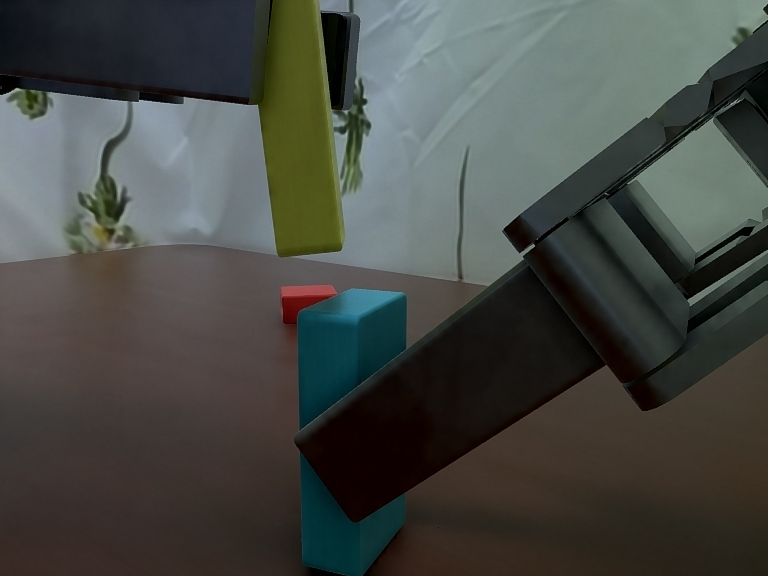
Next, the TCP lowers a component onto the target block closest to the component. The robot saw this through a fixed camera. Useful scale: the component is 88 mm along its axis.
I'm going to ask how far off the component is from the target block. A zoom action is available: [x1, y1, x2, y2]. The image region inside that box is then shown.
[60, 0, 510, 450]
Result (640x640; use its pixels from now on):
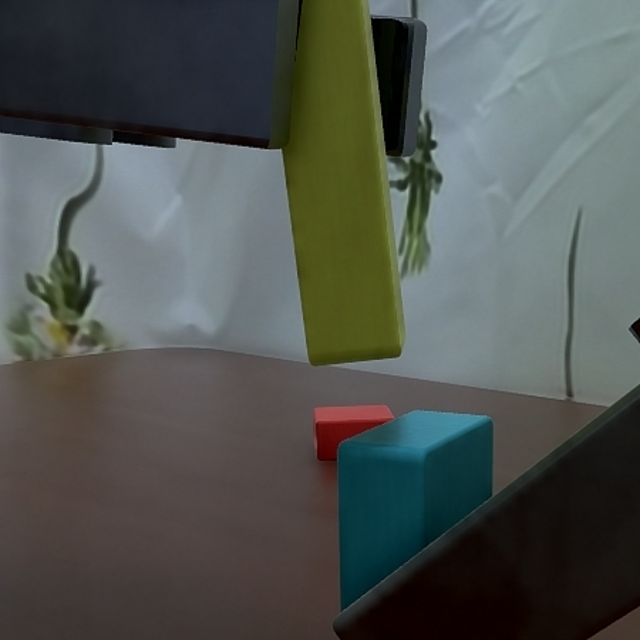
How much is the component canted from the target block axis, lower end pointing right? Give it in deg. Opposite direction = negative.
5
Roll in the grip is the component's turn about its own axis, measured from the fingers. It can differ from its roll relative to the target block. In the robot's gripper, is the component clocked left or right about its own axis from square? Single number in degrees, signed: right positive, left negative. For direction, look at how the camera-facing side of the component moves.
25
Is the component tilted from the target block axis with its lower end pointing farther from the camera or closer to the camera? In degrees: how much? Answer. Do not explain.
2° closer
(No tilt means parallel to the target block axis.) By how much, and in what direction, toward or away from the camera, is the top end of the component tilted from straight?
2° away from the camera
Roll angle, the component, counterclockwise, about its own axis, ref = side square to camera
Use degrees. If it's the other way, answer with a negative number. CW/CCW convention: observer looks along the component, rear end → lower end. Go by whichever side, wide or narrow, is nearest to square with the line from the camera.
-4
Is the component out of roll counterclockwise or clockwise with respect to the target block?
counterclockwise
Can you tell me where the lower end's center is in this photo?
(361, 353)
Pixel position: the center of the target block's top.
(419, 427)
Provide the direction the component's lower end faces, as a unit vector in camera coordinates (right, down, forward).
[0.10, 0.98, 0.16]
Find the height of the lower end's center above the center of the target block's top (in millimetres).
11.7
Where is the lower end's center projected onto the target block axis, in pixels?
(418, 352)
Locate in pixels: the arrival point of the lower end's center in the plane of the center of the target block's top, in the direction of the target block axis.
(363, 427)
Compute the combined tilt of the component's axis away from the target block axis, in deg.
6
